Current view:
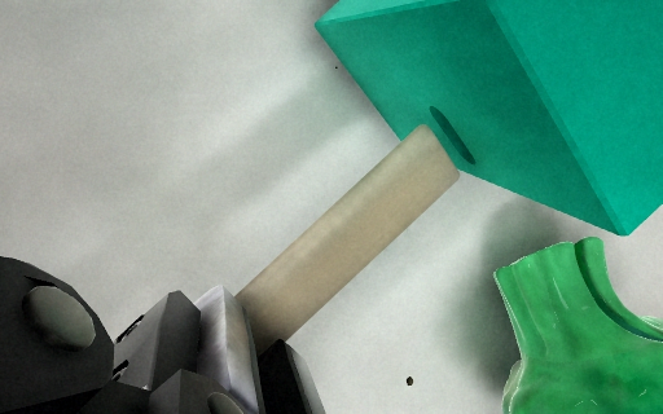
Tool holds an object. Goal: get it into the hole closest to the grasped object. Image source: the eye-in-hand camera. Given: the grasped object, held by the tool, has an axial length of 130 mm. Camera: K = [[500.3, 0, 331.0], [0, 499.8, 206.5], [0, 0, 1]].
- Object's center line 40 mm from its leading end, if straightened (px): [289, 290]
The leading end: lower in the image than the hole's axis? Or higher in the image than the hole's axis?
Lower
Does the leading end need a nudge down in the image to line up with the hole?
No
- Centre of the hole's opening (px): [452, 136]
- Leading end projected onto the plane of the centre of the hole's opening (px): [450, 142]
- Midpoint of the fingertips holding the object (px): [220, 354]
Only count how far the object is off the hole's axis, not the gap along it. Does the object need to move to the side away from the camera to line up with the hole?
No
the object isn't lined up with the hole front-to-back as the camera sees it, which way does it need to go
forward, toward the camera
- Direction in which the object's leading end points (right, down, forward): [0.73, -0.68, 0.12]
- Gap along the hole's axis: 2 mm
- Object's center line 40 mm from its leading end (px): [290, 294]
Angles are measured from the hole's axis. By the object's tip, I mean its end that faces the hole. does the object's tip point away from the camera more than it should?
yes
